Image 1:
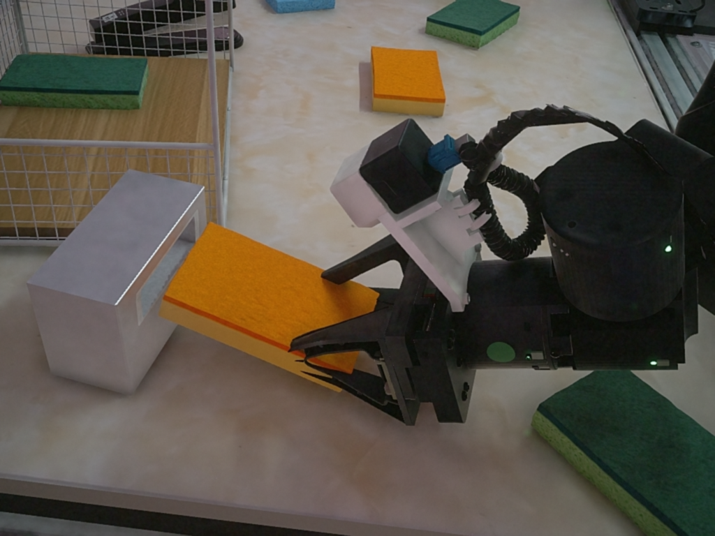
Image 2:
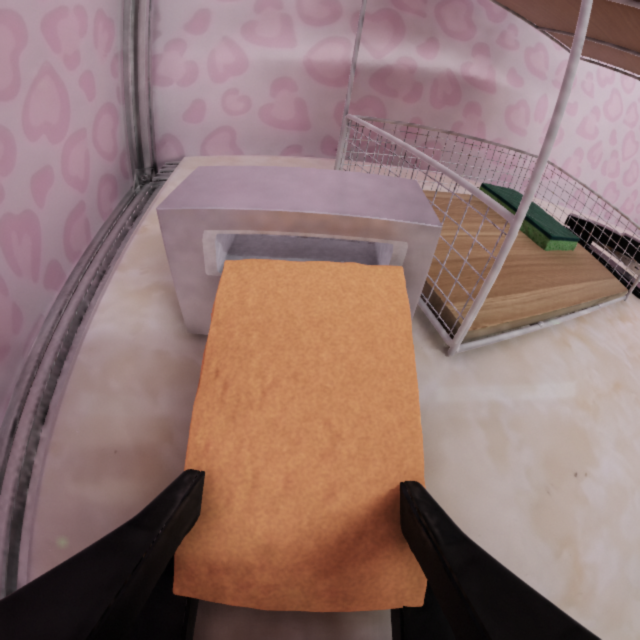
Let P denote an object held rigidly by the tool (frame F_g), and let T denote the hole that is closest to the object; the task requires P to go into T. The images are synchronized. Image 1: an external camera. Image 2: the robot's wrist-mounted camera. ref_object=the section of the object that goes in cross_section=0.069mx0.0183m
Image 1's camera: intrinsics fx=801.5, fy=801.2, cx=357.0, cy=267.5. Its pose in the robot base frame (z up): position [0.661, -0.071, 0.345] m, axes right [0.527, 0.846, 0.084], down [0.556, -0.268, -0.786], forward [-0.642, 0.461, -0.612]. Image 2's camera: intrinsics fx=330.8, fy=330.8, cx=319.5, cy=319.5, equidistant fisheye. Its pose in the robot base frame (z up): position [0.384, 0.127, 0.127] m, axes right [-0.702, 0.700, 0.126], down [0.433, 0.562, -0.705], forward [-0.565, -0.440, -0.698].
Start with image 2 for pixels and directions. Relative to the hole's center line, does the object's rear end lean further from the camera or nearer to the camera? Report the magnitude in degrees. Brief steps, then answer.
Leading end at (310, 274)
50 mm back along its center line: (303, 401)
If it were straight, that would be at (299, 383)
The difference has a component of 22.9 px further from the camera
At about 1.82 px/mm, that's 22.9 / 1.82 = 12.6 mm
Its rear end leans asin(12.6 / 50) = 15° that way, so its leading end points nearer to the camera
So: Further, 15°
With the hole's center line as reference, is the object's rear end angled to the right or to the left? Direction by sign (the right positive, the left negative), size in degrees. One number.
2
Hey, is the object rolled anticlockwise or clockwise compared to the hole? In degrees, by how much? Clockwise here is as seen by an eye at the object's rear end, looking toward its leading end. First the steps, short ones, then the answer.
Across its leading end, its midline runs from (224, 271) to (397, 279)
Matched to the hole, that would run from (224, 270) to (396, 280)
So it's rolled about 1° anticlockwise
So: Anticlockwise, 1°
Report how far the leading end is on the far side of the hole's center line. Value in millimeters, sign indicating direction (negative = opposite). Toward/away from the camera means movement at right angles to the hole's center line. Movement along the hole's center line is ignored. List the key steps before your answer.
Image 2: leading end at (310, 274), hole at (300, 257)
Image 1: leading end at (183, 266), hole at (169, 264)
Let g be the gap along the axis, d the offset away from image 2's camera, and s the offset to the right in image 2
s ≈ 4.6 mm
In image 2 it looks 5.8 mm out along the axis: 0.56 g + 0.83 d - 0.03 s = 5.8
In image 1 it looks 8.1 mm out along the axis: 0.93 g + 0.25 d + 0.28 s = 8.1
Solving: g = 6.6 mm, d = 2.7 mm
So: 2.7
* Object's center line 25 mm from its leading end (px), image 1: (223, 283)
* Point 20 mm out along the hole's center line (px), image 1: (201, 272)
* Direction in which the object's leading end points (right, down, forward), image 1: [-0.92, -0.39, -0.03]
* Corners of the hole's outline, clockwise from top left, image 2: (212, 231), (394, 244), (384, 285), (218, 272)
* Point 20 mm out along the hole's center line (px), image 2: (296, 289)
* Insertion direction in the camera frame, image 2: [0.04, -0.70, 0.71]
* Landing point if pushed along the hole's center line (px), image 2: (311, 264)
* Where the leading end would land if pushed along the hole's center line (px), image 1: (173, 263)
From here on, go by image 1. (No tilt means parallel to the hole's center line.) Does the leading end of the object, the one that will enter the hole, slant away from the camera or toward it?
toward
